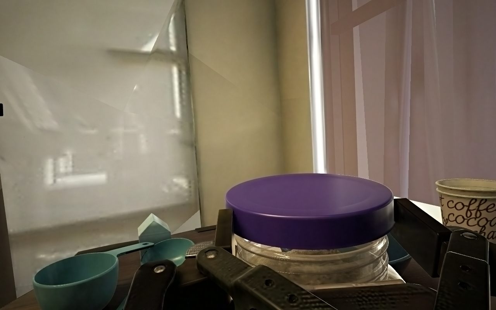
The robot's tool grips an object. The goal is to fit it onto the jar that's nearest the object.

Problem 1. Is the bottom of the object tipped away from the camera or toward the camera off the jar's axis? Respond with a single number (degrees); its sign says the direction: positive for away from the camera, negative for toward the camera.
3.7
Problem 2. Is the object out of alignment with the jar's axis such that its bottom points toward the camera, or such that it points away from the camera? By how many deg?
Away, 3.7 deg
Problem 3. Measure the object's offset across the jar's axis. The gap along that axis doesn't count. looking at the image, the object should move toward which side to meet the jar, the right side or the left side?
the right side
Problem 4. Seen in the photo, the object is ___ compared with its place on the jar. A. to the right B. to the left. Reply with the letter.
B
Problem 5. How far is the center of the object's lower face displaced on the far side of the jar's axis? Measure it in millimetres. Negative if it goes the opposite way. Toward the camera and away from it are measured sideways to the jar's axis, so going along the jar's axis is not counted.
-1.3
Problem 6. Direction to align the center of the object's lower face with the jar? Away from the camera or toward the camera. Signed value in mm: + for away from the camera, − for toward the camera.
1.3
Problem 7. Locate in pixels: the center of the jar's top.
(308, 225)
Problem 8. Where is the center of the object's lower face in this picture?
(305, 213)
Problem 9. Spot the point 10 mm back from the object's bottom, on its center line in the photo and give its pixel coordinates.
(305, 196)
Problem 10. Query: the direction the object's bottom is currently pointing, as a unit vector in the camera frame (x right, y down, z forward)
[0.06, 0.99, 0.14]
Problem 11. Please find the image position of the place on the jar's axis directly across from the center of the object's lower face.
(307, 212)
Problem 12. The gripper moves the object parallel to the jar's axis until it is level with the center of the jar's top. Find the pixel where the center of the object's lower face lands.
(306, 226)
